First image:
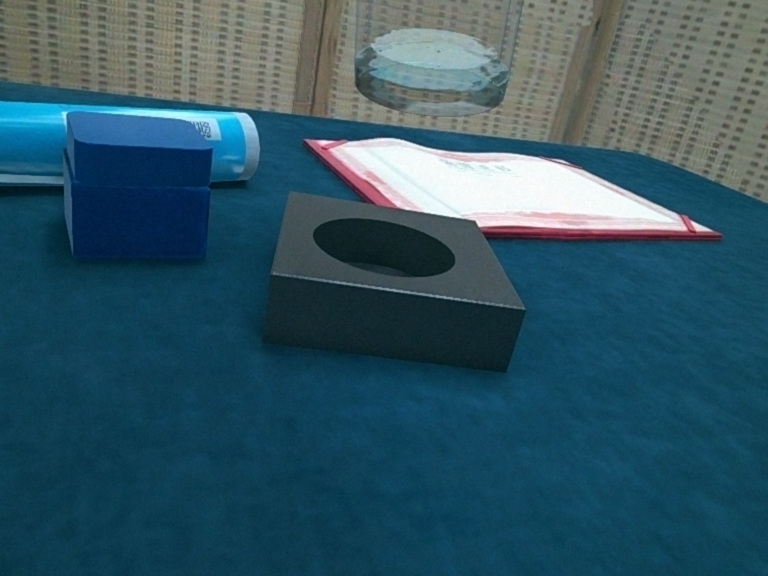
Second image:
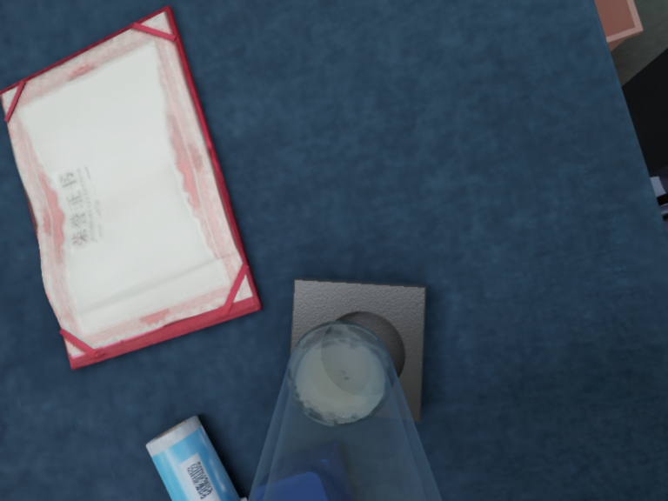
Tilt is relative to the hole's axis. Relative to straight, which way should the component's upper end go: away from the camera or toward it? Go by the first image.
Its upper end should go away from the camera.

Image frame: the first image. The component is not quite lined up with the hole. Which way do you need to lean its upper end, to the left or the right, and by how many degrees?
To the right, 5°

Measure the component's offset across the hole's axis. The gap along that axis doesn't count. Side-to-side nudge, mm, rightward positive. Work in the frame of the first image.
-5 mm

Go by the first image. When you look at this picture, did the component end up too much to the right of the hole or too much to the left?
right

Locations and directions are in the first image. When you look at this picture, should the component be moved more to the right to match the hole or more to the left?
left

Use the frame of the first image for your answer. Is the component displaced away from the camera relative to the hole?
Yes
